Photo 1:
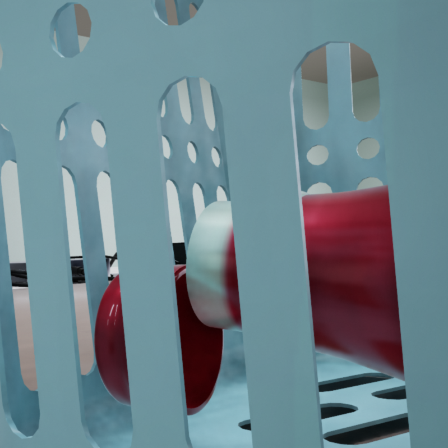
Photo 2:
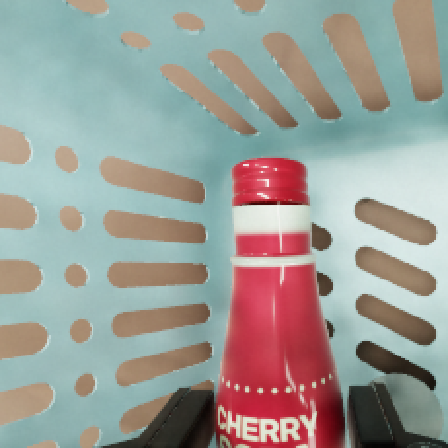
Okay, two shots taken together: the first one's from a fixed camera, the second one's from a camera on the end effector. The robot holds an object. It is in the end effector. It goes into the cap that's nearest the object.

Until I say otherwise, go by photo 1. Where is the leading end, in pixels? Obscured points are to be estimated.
x=219, y=263

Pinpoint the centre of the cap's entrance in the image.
x=194, y=338

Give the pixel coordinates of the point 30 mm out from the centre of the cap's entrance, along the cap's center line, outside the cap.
x=336, y=345

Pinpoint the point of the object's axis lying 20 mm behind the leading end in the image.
x=305, y=271

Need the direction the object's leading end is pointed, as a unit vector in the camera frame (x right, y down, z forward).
[-0.76, -0.03, 0.65]

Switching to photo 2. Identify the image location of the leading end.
x=271, y=207

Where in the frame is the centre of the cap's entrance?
x=271, y=208

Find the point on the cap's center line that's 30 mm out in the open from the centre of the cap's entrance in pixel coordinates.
x=275, y=280

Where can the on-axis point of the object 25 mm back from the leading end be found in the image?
x=274, y=274

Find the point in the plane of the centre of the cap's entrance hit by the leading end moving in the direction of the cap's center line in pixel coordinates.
x=271, y=199

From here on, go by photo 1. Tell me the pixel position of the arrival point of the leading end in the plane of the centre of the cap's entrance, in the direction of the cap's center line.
x=206, y=264

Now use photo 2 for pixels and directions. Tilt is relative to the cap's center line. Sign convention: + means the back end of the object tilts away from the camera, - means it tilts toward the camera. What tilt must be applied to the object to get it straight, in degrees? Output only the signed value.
-7

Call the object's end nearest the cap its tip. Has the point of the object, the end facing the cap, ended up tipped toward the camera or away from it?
Toward the camera

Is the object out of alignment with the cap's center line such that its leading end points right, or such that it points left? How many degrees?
1° right

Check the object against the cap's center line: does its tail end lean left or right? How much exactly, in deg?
1° left

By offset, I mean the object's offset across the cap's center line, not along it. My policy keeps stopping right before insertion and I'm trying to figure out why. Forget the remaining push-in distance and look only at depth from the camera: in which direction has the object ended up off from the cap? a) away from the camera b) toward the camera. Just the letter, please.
b

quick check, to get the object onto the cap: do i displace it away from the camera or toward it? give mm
away from the camera, 18 mm

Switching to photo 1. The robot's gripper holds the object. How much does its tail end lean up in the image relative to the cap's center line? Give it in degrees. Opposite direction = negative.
-6

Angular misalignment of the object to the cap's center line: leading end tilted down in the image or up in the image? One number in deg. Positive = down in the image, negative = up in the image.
-6
